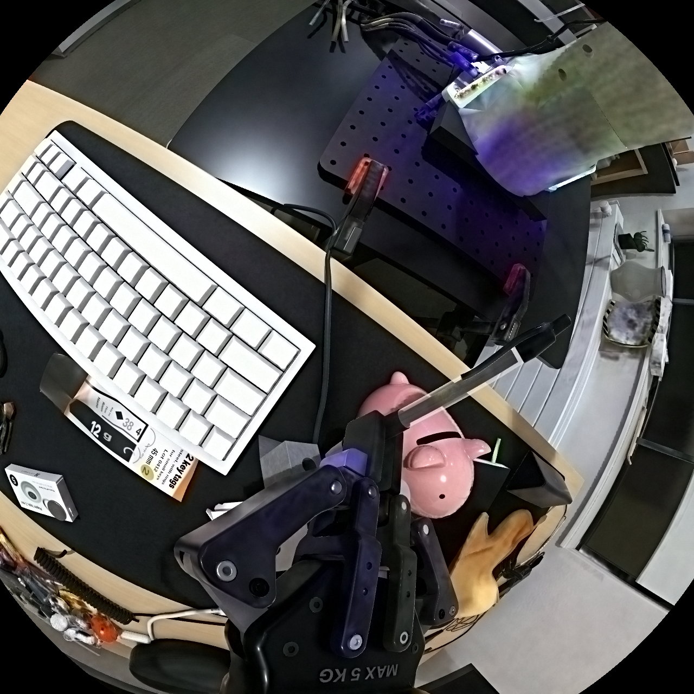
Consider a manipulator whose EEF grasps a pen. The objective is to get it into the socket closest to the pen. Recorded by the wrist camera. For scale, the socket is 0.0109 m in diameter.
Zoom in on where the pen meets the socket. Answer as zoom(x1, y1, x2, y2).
zoom(270, 410, 370, 510)
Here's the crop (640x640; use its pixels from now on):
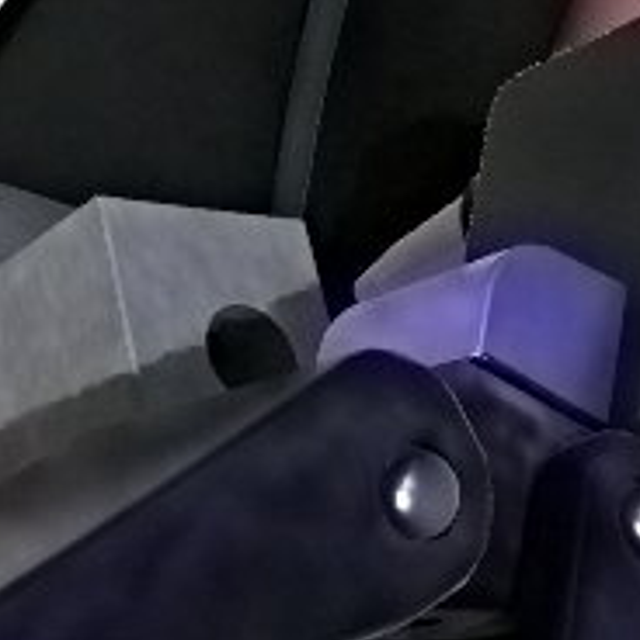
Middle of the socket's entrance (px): (252, 356)
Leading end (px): (368, 294)
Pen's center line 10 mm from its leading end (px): (445, 260)
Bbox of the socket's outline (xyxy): [206, 304, 298, 408]
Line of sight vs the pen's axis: 47.6°
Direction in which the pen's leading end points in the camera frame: [-0.71, 0.53, 0.47]
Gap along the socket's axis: 15 mm
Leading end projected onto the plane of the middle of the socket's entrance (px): (270, 352)
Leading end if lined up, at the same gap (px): (351, 298)

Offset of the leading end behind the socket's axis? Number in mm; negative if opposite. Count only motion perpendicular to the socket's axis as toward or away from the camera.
2

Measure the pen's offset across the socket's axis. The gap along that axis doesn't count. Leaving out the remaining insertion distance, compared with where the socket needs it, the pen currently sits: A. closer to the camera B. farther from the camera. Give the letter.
B

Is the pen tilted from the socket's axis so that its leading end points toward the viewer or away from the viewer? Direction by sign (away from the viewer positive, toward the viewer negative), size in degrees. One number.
1.6

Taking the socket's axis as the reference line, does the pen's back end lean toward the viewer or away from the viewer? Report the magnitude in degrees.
Toward, 1.6°

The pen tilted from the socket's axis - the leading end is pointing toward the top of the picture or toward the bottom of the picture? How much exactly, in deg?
Up, 5.2°

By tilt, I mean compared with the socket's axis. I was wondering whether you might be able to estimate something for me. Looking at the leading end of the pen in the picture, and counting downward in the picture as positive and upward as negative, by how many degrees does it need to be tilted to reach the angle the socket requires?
+5.2°
